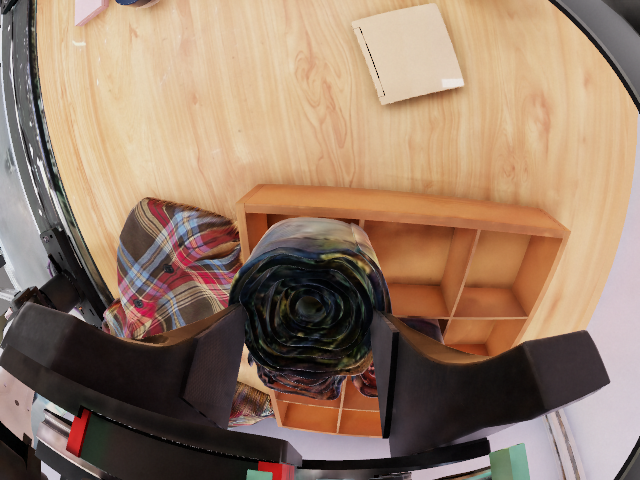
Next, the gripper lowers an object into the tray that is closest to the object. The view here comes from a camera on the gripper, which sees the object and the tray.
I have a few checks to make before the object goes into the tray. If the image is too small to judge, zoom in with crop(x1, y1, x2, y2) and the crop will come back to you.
crop(200, 160, 450, 410)
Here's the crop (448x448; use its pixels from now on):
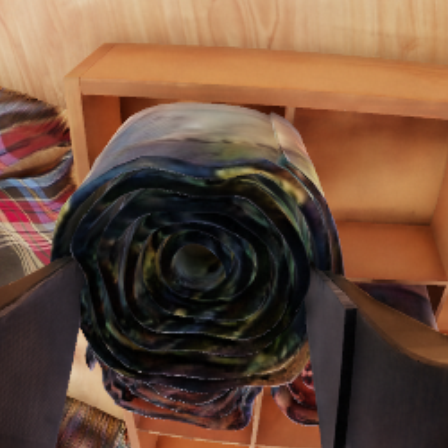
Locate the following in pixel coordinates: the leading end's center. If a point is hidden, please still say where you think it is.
(207, 201)
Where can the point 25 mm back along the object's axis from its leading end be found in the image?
(203, 232)
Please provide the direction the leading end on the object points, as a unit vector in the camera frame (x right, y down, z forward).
[0.04, -0.33, 0.94]
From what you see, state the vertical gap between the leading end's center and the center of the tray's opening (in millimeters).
10.3 mm
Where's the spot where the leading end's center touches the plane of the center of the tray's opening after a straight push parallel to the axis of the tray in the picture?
(211, 187)
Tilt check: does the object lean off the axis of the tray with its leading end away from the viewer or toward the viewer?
Away
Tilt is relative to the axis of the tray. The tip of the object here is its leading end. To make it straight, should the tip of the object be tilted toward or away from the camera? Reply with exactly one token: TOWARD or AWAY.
TOWARD
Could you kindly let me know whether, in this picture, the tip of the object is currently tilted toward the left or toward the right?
The tip is tilted toward the left.
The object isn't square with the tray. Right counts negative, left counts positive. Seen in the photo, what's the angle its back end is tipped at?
-3°
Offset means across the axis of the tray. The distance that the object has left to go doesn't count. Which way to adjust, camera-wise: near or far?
Far.
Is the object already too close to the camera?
Yes
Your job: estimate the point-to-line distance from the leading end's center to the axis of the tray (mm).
12.3 mm
